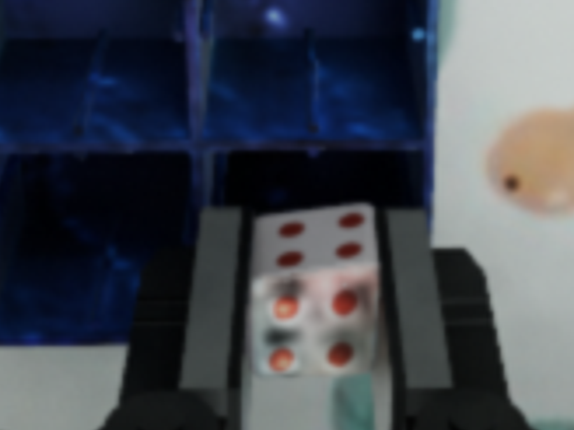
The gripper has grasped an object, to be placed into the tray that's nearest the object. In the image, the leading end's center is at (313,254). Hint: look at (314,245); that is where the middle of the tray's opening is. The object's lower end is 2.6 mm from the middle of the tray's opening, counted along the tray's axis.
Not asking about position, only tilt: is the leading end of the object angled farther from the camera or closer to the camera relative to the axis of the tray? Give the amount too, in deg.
Closer, 0.6°

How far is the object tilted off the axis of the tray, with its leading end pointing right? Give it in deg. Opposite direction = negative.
+0.1
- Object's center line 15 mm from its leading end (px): (315,319)
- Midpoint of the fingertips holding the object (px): (313,298)
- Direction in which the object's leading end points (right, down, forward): [-0.06, -0.42, 0.91]
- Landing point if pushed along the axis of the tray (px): (313,244)
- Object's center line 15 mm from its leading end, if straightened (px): (315,318)
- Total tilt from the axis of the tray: 0.6°
